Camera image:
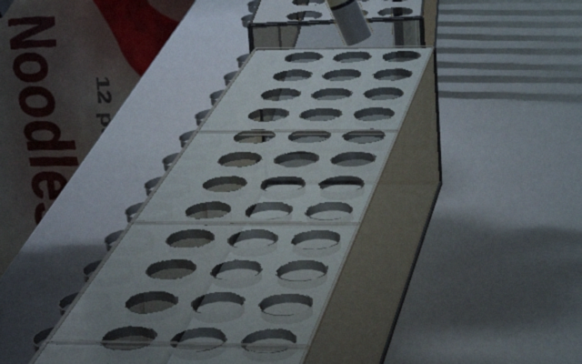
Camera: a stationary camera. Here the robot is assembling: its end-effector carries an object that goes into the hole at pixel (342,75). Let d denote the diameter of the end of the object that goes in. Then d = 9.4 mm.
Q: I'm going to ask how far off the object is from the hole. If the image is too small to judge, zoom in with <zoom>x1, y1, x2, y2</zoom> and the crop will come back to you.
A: <zoom>300, 0, 440, 140</zoom>
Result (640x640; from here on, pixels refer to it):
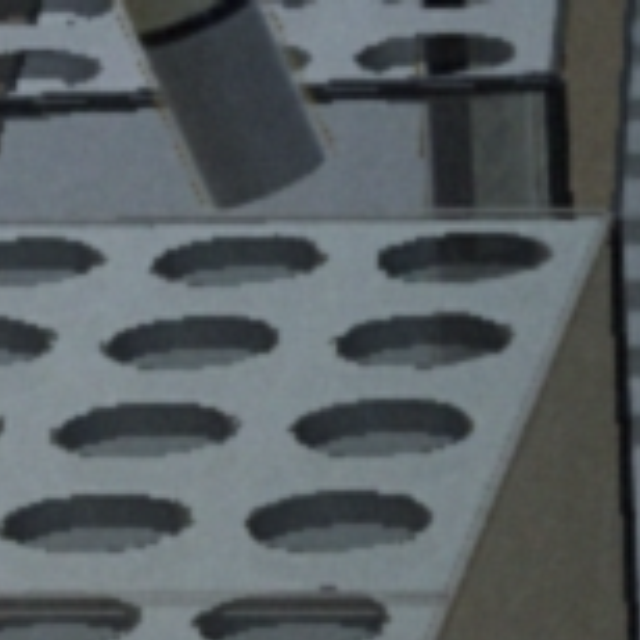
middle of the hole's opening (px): (193, 344)
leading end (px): (270, 181)
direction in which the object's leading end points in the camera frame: [0.41, 0.88, 0.26]
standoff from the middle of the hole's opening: 1.11 cm
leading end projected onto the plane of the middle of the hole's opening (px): (280, 343)
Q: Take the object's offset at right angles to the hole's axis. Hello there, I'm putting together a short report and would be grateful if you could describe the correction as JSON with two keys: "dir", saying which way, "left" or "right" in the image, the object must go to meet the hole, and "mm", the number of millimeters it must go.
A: {"dir": "left", "mm": 5.8}
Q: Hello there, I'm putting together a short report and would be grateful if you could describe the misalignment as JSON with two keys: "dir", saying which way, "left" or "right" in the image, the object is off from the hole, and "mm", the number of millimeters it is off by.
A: {"dir": "right", "mm": 5.8}
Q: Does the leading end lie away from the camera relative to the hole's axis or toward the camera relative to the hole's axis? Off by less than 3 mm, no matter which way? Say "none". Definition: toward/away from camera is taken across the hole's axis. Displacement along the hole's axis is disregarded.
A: none
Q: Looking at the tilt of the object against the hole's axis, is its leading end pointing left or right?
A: right
